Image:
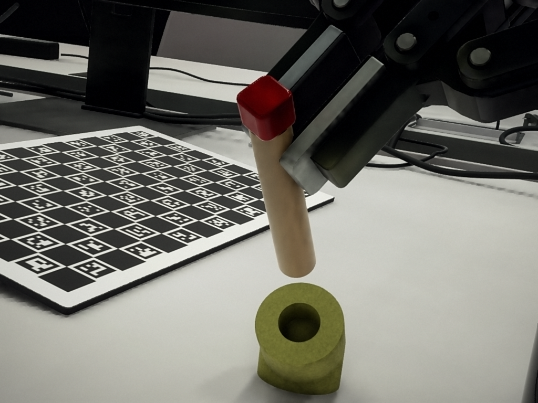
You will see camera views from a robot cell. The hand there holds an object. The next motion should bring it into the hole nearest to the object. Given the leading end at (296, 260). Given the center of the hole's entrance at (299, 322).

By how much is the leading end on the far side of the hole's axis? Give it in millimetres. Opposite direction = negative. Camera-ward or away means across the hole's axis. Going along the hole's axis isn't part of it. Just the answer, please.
3.0

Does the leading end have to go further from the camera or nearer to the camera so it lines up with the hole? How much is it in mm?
Nearer, 3.0 mm

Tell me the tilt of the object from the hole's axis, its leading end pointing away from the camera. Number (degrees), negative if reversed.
0

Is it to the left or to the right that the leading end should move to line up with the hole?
Left

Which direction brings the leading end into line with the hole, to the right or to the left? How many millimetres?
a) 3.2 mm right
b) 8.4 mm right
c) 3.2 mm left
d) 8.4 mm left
c

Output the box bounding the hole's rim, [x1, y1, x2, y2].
[277, 302, 320, 342]

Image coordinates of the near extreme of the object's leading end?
(300, 277)

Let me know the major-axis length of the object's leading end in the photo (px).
38 px

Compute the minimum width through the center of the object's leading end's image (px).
34 px

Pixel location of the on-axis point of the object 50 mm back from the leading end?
(280, 176)

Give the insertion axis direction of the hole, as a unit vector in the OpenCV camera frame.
[0.11, 0.54, 0.84]

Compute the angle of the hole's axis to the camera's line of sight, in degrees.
24°

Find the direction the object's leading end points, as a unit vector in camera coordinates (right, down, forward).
[0.13, 0.54, 0.83]

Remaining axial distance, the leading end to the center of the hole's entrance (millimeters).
43.2 mm

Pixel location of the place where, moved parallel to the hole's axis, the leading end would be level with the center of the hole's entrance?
(306, 313)
